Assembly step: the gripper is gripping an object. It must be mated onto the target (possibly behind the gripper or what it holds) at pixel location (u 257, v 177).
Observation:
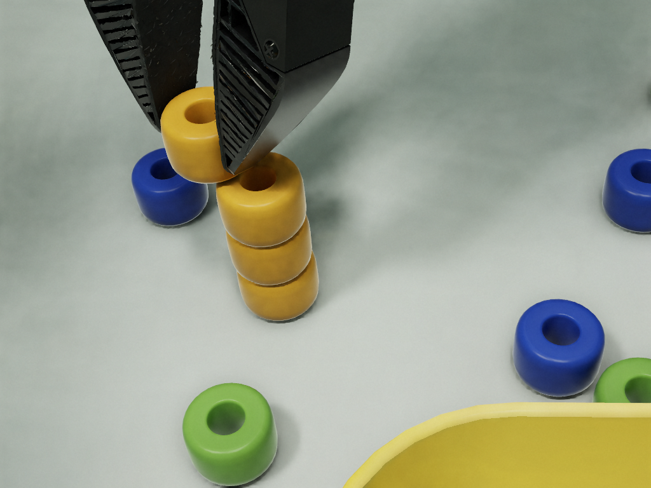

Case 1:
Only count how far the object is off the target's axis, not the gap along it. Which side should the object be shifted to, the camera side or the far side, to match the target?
The camera side, 11.9 mm.
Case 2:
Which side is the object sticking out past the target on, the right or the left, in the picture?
left
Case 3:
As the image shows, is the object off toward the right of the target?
No
